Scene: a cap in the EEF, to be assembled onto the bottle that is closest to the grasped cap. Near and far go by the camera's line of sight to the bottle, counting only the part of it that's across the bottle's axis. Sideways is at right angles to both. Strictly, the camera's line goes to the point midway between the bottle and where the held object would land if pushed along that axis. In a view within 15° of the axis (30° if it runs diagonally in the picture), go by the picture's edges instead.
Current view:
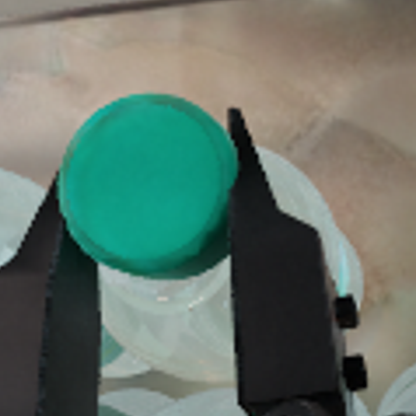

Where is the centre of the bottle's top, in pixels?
(142, 231)

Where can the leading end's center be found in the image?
(170, 196)

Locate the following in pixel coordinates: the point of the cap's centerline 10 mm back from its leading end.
(154, 187)

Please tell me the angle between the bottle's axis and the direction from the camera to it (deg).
18.1 degrees

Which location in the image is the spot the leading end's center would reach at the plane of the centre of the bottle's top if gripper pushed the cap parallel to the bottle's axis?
(190, 208)

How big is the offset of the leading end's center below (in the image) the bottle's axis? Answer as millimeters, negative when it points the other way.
-8.4

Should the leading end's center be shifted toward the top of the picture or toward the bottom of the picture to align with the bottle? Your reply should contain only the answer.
down

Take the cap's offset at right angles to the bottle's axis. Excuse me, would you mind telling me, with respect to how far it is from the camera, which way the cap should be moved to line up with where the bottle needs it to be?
Farther from the camera
